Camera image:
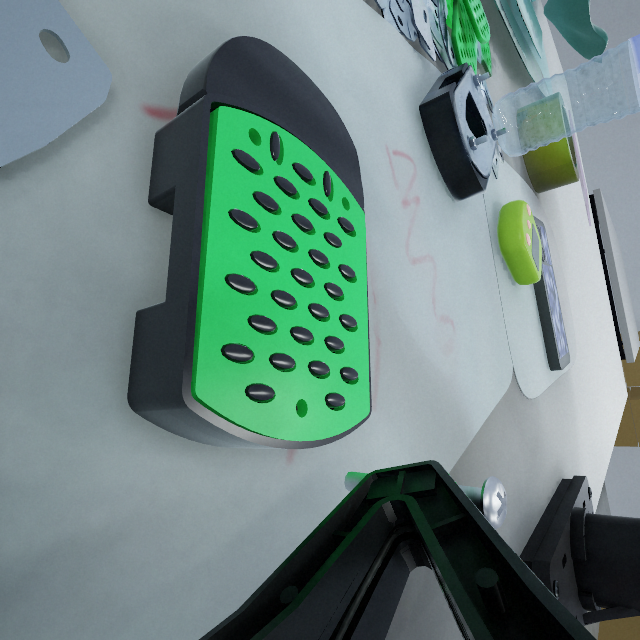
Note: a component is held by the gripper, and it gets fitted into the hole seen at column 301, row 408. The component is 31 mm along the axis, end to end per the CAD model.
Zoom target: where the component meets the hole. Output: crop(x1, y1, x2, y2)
crop(210, 360, 470, 620)
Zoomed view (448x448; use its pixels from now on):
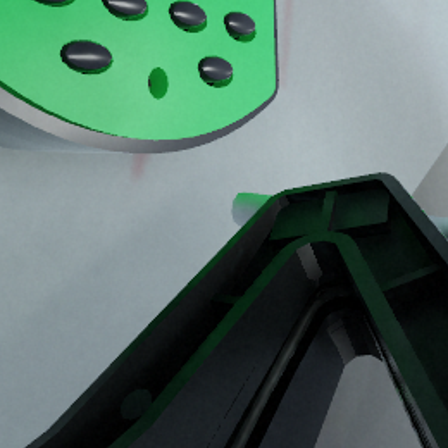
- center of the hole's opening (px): (158, 83)
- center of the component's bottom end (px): (241, 208)
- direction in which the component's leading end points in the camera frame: [-0.73, 0.13, 0.67]
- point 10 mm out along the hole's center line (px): (217, 79)
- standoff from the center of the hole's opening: 14.3 mm
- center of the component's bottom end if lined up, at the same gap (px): (245, 78)
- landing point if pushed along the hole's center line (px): (150, 202)
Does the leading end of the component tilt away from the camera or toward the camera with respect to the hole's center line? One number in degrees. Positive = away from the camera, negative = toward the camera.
5
